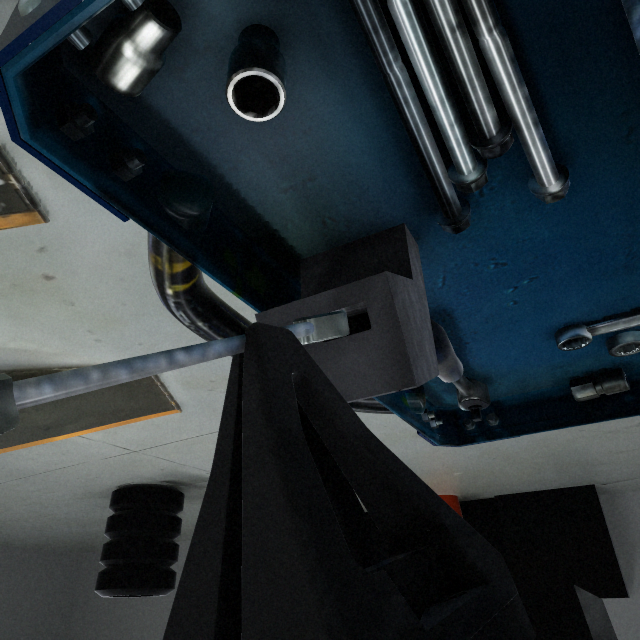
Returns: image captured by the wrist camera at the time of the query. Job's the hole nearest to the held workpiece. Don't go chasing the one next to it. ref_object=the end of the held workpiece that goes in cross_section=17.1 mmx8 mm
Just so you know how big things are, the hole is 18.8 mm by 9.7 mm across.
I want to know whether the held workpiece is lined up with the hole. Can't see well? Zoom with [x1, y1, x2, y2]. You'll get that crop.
[200, 230, 400, 430]
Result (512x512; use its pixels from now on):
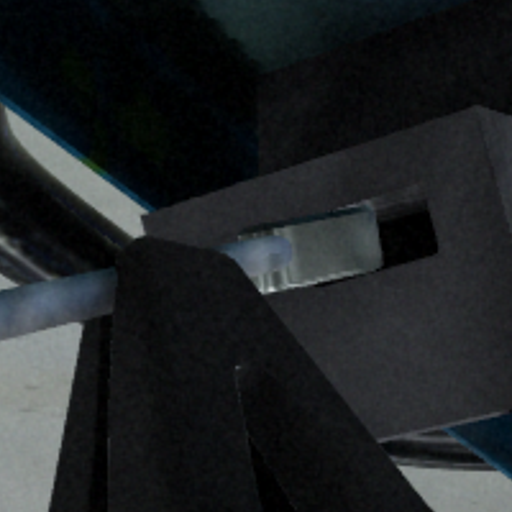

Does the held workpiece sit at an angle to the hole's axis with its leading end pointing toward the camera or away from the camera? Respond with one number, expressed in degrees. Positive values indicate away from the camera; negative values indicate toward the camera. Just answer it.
-6

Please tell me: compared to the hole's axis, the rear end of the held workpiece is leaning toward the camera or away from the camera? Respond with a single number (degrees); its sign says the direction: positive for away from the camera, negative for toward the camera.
6

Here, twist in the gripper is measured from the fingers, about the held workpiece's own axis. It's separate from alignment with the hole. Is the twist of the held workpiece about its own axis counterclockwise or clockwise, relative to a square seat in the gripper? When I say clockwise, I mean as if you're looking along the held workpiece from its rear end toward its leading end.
Clockwise

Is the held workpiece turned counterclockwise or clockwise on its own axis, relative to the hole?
Clockwise

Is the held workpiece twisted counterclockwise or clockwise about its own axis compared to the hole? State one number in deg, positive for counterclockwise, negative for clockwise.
-7

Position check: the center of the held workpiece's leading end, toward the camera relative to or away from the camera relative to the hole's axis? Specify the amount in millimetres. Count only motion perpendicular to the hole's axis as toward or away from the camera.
Away, 0.1 mm

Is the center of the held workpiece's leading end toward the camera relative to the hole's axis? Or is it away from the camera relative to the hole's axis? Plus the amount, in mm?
Away, 0.1 mm

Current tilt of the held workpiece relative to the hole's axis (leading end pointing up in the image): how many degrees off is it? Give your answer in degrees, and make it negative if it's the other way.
6

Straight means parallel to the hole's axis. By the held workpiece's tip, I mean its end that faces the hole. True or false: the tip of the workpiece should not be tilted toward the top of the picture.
True

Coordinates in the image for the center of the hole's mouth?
(367, 237)

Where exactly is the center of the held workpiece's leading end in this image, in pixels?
(343, 240)

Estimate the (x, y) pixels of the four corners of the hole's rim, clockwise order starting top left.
(297, 221), (421, 183), (440, 253), (314, 289)

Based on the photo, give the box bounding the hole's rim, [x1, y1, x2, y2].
[297, 183, 440, 289]

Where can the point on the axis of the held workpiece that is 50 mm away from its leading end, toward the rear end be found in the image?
(97, 297)

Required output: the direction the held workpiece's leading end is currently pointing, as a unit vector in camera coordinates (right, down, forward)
[0.49, -0.10, 0.86]

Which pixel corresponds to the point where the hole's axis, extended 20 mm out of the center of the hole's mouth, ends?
(307, 238)

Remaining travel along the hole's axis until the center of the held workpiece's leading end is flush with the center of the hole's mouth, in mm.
8.4 mm

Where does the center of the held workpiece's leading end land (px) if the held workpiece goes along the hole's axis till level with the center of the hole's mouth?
(366, 239)
